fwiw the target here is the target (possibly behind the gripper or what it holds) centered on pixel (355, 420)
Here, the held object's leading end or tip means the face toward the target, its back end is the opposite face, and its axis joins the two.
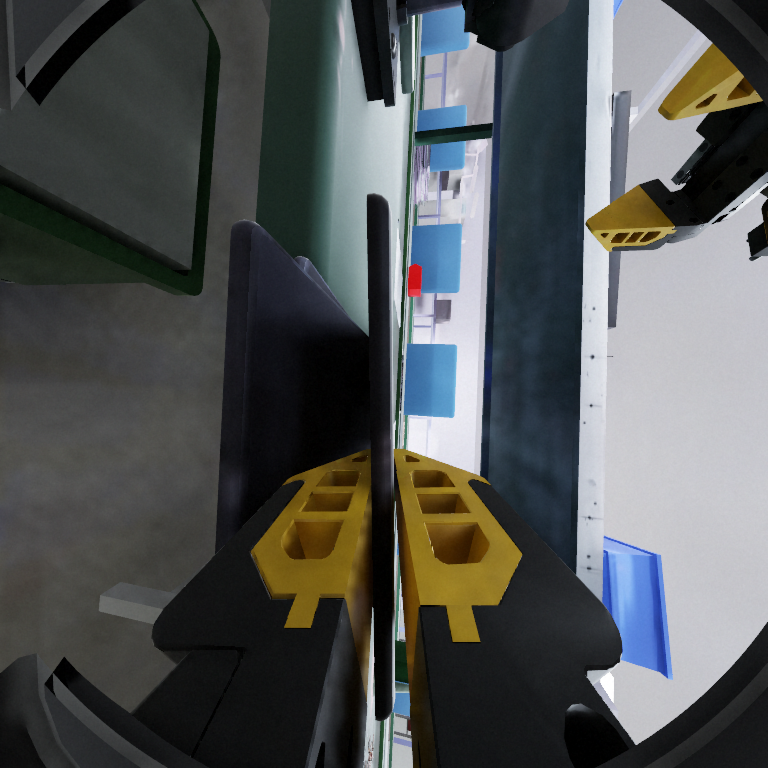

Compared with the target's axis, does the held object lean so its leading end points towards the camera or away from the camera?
Towards
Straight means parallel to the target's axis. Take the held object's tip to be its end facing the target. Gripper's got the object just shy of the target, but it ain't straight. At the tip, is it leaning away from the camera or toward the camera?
Toward
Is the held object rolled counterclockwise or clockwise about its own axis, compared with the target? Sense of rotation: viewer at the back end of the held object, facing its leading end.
Counterclockwise
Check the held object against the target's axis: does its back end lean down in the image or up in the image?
Up
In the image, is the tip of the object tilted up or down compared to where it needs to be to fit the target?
down
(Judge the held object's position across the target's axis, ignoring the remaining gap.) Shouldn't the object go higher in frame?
No
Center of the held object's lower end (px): (380, 406)
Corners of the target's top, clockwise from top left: (257, 214), (381, 349), (376, 464), (230, 752)
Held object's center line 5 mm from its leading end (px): (386, 406)
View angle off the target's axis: 75°
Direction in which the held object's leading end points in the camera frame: [-1.00, 0.01, 0.01]
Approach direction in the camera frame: [-0.99, -0.05, 0.14]
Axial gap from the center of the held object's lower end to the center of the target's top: 20 mm
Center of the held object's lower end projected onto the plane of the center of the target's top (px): (356, 404)
